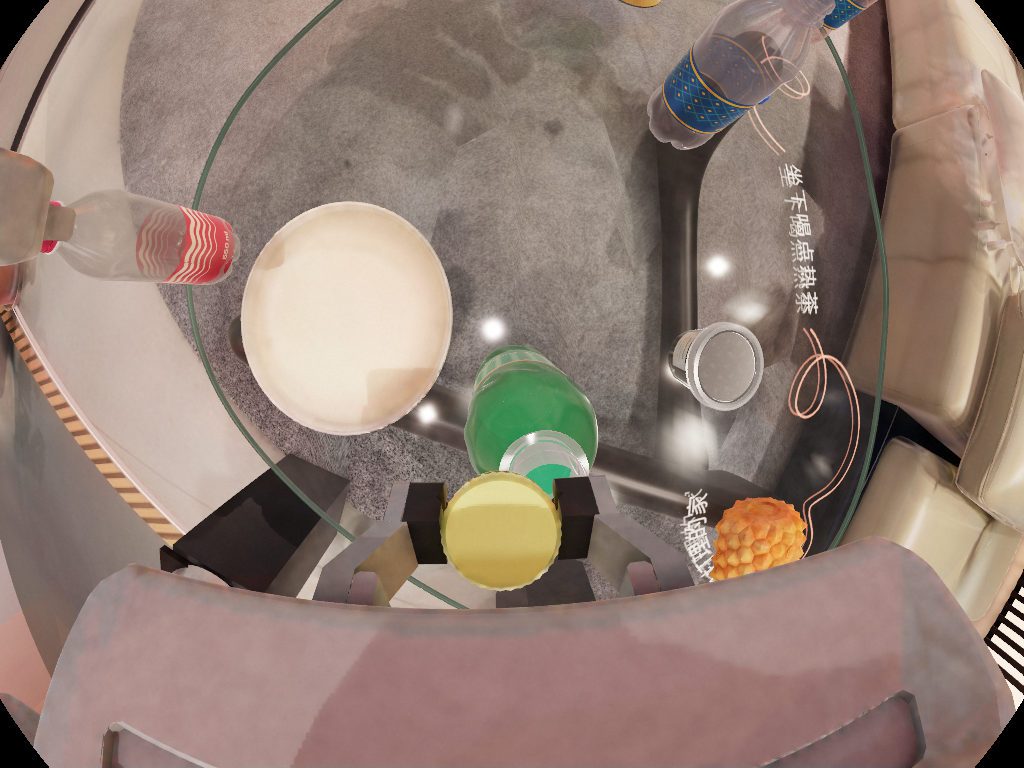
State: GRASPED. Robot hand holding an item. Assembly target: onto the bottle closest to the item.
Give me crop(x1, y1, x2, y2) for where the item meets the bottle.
crop(380, 350, 690, 660)
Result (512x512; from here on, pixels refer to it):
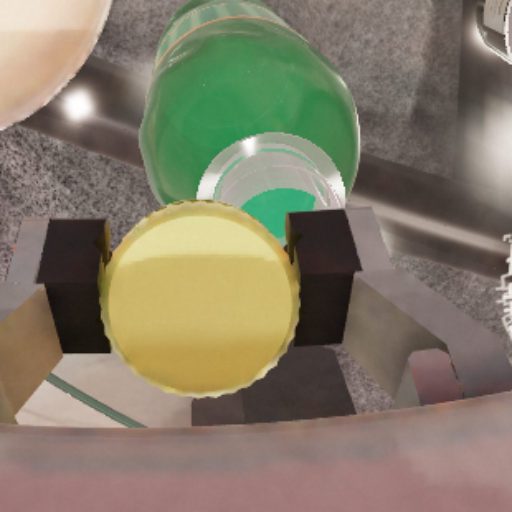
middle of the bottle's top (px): [282, 239]
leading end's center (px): [199, 286]
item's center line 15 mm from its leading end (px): [200, 301]
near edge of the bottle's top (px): [272, 179]
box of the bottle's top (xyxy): [216, 178, 345, 295]
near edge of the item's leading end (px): [183, 200]
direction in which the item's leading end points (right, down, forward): [-0.03, 0.18, 0.98]
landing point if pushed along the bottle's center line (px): [198, 250]

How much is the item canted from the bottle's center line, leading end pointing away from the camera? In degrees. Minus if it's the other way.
20

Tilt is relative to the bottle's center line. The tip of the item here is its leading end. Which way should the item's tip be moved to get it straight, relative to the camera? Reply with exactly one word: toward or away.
toward

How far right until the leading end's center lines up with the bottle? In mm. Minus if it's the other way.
16

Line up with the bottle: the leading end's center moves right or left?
right
